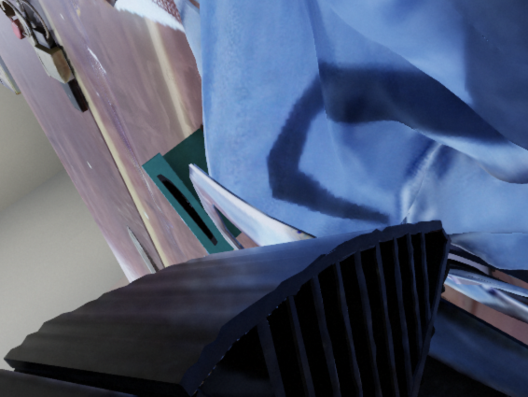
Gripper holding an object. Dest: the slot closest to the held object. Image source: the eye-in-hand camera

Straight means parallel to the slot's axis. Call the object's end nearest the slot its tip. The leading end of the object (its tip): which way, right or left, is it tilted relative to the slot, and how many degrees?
Left, 16°

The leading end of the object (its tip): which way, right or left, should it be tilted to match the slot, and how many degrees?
Right, 16°

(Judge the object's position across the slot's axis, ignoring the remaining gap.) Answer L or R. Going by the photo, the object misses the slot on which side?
R

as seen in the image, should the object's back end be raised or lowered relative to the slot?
it should be raised.

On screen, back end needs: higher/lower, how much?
Higher, 9°

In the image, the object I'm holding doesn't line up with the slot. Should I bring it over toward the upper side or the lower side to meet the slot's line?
upper
